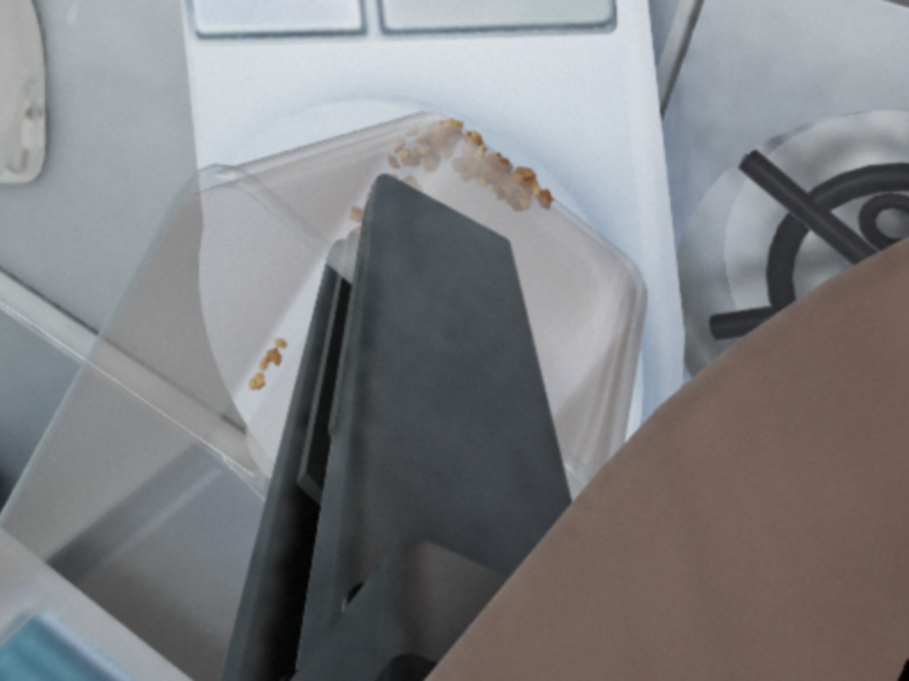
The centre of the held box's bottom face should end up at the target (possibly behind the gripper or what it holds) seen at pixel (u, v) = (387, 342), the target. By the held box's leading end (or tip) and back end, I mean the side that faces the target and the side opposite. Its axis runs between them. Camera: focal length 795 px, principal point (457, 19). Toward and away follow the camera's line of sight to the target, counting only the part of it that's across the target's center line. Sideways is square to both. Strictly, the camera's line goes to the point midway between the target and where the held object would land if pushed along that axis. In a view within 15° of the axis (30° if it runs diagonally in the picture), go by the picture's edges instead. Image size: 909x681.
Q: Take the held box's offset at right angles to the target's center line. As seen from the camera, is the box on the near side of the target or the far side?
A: near
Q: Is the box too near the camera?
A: Yes
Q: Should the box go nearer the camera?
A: No
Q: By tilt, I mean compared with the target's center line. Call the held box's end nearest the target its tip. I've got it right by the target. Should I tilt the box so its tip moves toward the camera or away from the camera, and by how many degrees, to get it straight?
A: Tip toward the camera, 6°
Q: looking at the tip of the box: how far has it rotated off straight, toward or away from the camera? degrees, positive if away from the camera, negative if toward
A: +6°
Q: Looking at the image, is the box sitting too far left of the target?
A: No
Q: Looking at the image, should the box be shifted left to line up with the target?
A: Yes
